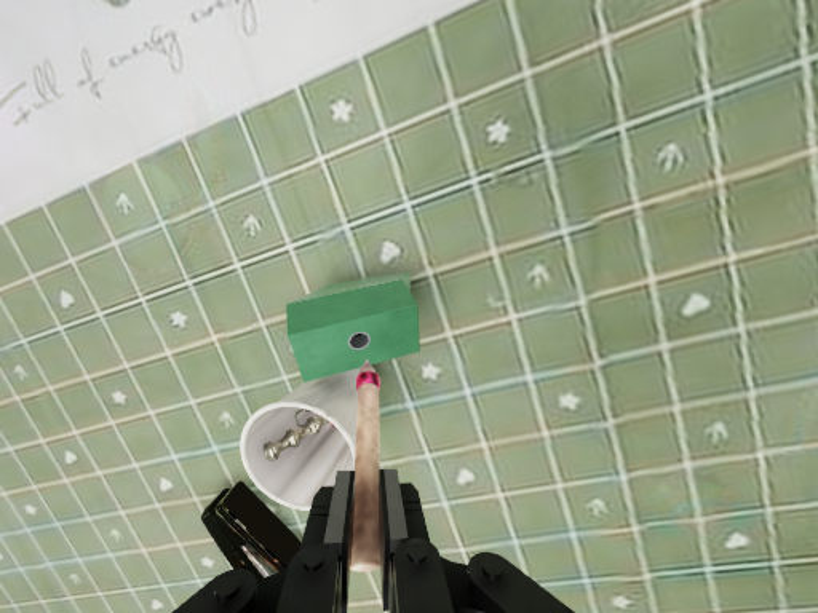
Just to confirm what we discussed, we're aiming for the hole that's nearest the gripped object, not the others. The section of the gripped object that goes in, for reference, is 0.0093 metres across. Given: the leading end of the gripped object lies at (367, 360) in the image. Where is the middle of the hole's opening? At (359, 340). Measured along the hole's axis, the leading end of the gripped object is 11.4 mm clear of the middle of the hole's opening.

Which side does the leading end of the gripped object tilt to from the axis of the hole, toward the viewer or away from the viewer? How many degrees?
6° toward
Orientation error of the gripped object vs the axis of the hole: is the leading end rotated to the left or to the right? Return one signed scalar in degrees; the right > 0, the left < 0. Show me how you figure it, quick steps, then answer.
Leading end at (367, 360)
50 mm back along its center line: (366, 449)
If it were straight, that would be at (391, 436)
The difference has a component of 28.2 px to the left
At about 2.36 px/mm, that's 28.2 / 2.36 = 11.9 mm
Its back end leans asin(11.9 / 50) = 14° that way, so its leading end points to the right
So: +14
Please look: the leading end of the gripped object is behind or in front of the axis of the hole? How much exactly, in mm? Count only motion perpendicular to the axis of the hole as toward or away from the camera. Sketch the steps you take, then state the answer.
Leading end at (367, 360), hole at (359, 340)
Gap along the axis ≈ 11.4 mm
Pushed straight in, it lands at (362, 347)
Its miss has a component of 6.8 px away from the viewer
Scale that way ≈ 1.34 px/mm
Offset = 6.8 / 1.34 = 5.1 mm
So: 5.1 mm behind
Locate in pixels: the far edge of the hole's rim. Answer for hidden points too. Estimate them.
(361, 347)
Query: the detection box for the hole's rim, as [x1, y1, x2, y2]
[350, 333, 368, 348]
